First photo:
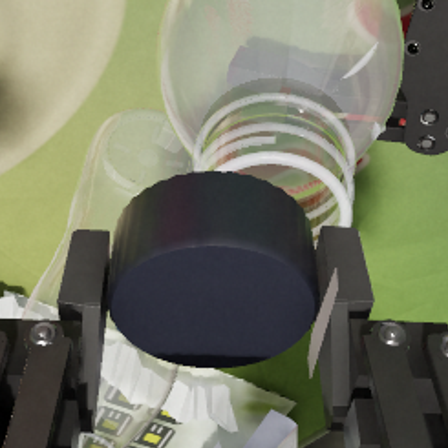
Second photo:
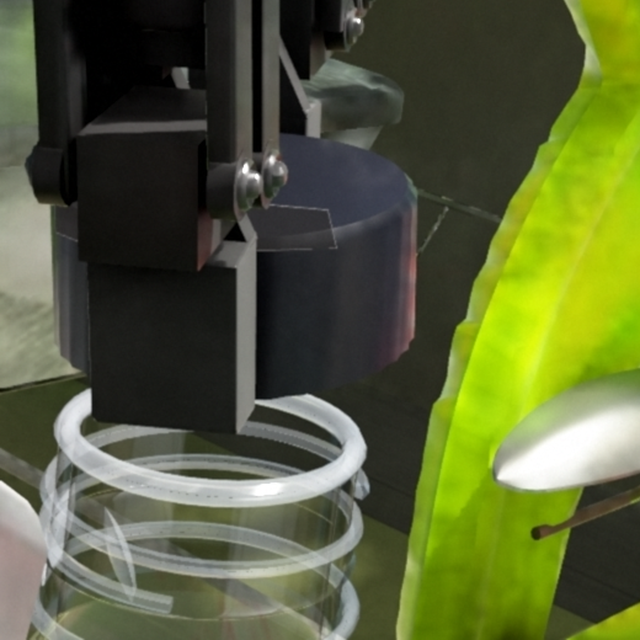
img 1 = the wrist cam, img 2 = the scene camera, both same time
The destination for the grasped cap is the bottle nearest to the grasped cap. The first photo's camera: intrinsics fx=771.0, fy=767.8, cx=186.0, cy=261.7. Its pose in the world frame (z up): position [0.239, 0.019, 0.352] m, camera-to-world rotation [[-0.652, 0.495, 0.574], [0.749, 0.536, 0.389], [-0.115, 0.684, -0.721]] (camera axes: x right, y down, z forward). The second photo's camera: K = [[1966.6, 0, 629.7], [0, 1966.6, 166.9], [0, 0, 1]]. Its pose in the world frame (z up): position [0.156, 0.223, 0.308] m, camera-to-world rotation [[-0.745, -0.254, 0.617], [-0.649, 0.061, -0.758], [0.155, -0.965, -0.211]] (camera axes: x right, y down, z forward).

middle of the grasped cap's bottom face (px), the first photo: [212, 243]
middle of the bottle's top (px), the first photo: [270, 222]
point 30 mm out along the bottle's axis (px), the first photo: [263, 328]
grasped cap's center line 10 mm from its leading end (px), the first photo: [212, 281]
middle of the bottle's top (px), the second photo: [214, 424]
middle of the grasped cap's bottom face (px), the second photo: [237, 328]
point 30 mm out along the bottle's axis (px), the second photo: [245, 160]
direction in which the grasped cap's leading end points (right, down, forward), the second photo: [-0.06, 0.95, 0.30]
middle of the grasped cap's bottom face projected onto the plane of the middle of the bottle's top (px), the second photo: [229, 390]
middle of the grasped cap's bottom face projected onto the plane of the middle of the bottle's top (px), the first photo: [216, 219]

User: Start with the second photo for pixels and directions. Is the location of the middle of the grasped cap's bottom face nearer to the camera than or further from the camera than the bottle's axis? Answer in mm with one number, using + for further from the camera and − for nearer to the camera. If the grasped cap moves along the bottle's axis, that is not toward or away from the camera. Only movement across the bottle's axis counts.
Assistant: 11.2

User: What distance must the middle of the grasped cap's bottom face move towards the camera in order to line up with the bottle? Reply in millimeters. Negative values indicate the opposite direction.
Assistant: 11.2

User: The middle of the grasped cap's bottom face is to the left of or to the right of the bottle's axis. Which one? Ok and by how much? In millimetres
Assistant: 1.3 mm right

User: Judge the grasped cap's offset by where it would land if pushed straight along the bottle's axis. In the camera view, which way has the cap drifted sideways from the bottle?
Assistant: To the right

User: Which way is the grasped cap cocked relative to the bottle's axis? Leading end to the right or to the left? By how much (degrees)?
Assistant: 6.4° right

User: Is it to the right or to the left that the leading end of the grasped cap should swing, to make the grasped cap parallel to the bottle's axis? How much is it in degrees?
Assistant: 6.4° left

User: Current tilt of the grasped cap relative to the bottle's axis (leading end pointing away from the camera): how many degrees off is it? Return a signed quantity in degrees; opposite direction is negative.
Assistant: 4.2
